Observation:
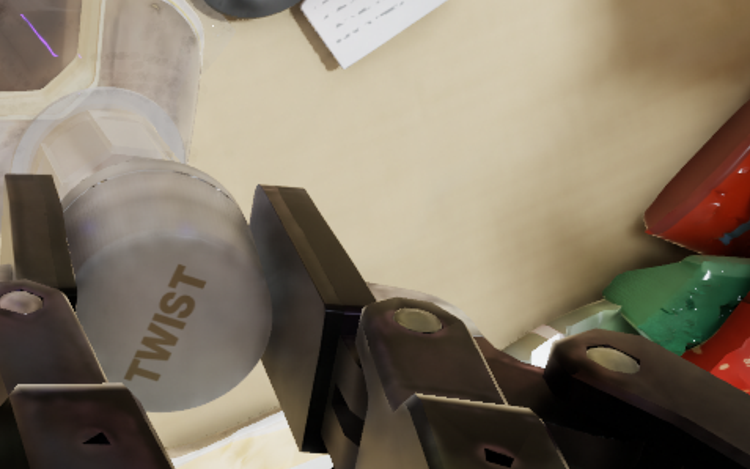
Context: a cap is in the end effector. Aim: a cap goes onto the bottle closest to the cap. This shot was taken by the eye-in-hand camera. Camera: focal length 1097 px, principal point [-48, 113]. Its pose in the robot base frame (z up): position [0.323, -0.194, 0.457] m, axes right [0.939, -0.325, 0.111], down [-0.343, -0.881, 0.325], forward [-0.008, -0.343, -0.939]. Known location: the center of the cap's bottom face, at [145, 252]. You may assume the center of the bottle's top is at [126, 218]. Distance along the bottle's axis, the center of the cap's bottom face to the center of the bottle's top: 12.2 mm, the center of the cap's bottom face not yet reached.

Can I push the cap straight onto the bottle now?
No. Swing the cap's back end 8° right and 2° toward the top of the picture, pivoting on its leading end. Then slide it straight on.
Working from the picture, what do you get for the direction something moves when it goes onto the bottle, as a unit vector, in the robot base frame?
[0.00, 0.00, -1.00]
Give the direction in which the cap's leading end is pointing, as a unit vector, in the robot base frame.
[0.14, -0.01, -0.99]
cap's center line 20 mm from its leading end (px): [165, 322]
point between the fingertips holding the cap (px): [146, 236]
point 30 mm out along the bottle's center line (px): [182, 308]
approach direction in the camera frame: [-0.11, -0.32, 0.94]
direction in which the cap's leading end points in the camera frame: [0.02, -0.36, 0.93]
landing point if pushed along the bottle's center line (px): [124, 220]
